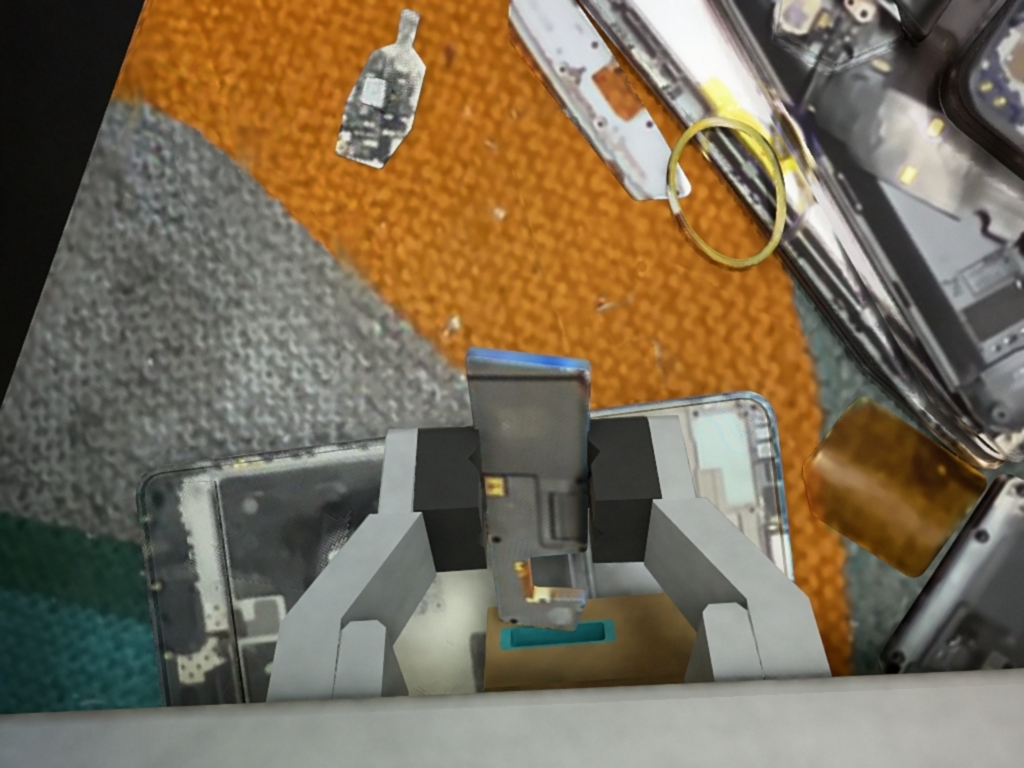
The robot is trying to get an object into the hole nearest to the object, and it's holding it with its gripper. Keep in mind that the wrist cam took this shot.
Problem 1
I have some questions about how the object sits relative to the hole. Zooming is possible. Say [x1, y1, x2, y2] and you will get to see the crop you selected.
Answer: [410, 330, 800, 720]
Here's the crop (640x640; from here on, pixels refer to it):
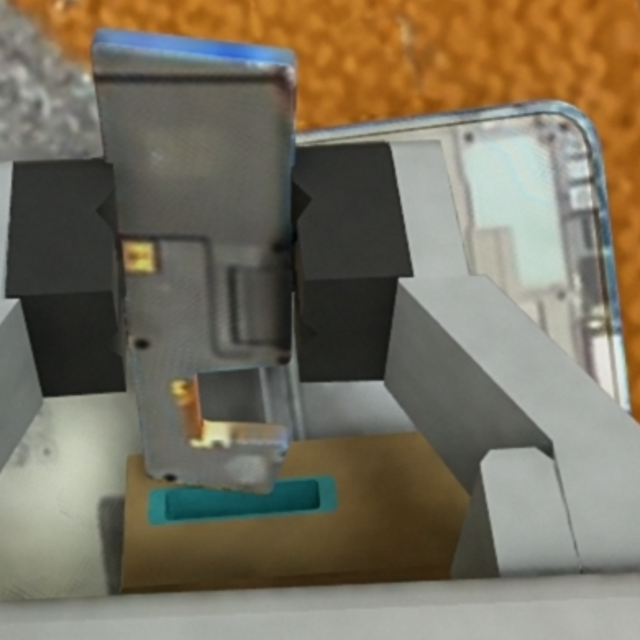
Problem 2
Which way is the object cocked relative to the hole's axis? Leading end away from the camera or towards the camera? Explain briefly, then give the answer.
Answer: Leading end at (213,482)
50 mm back along its center line: (204,176)
If it were straight, that would be at (154,151)
The difference has a component of 30.2 px towards the camera
At about 6.19 px/mm, that's 30.2 / 6.19 = 4.9 mm
Its rear end leans asin(4.9 / 50) = 6° that way, so its leading end points away from the camera
=> away
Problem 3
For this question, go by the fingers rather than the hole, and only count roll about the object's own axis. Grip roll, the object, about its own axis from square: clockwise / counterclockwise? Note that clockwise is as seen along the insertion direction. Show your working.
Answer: Across its leading end, its midline runs from (153,479) to (274,486)
Square in the fingers, that would run from (153,485) to (274,480)
So it's rolled about 7° clockwise
=> clockwise
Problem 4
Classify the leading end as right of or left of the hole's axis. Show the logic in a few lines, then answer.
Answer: Leading end at (213,482), hole at (241,499)
Gap along the axis ≈ 3.4 mm
Pushed straight in, it lands at (217,501)
Its miss has a component of 24.5 px left
Scale that way ≈ 8.27 px/mm
Offset = 24.5 / 8.27 = 3.0 mm
=> left
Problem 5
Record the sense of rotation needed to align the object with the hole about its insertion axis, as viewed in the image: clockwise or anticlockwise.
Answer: anticlockwise
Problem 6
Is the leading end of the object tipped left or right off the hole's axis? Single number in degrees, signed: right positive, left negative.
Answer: -5
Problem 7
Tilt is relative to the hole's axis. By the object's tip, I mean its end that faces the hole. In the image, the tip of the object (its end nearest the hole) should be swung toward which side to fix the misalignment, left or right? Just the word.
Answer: right
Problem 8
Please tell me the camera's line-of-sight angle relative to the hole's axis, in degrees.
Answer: 39°
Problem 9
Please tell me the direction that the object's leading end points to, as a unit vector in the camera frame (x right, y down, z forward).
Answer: [0.04, 0.77, 0.63]
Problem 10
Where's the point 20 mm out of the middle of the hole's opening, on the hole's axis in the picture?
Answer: (222,384)
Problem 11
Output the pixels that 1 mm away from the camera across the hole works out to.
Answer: 6.7
